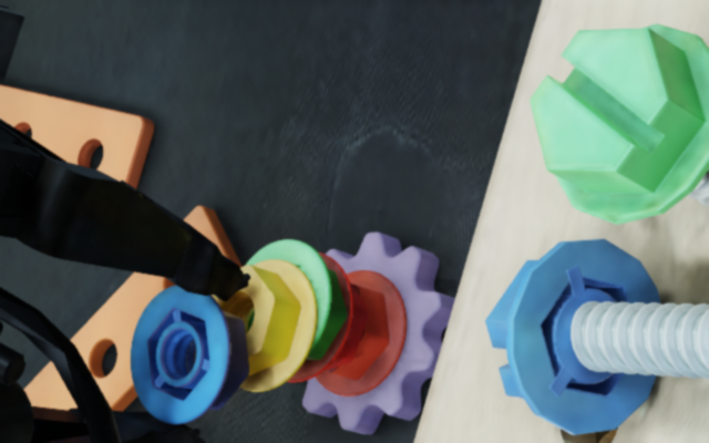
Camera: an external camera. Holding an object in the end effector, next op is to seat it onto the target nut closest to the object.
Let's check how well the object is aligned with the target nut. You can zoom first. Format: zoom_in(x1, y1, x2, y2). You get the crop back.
zoom_in(150, 163, 430, 443)
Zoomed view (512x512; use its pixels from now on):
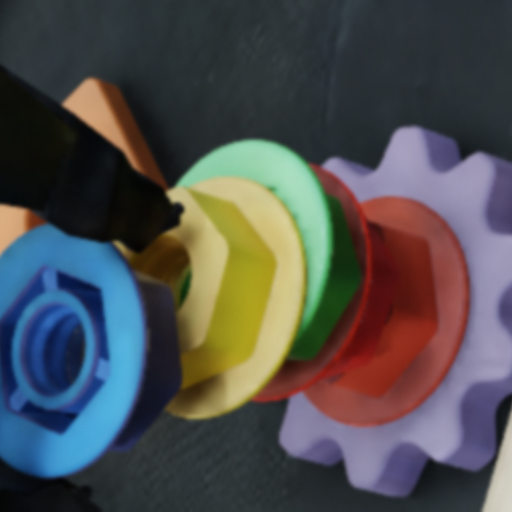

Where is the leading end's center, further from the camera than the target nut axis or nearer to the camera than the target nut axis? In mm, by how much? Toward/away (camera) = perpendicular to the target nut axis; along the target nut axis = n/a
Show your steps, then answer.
Leading end at (116, 355), target nut at (156, 280)
Gap along the axis ≈ 1.5 mm
Pushed straight on, it lands at (123, 357)
Its miss has a component of 9.6 px further from the camera
Scale that way ≈ 5.16 px/mm
Offset = 9.6 / 5.16 = 1.9 mm
Answer: further, 1.9 mm

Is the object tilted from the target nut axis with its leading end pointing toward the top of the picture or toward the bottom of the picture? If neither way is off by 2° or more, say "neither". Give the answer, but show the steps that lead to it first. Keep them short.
Leading end at (116, 355)
10 mm back along its center line: (64, 350)
If it were straight, that would be at (66, 341)
The difference has a component of 8.7 px toward the bottom of the picture
At about 7.41 px/mm, that's 8.7 / 7.41 = 1.2 mm
Its rear end leans asin(1.2 / 10) = 7° that way, so its leading end points toward the top of the picture
Answer: up
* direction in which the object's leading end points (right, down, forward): [0.66, 0.12, 0.74]
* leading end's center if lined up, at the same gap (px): (148, 278)
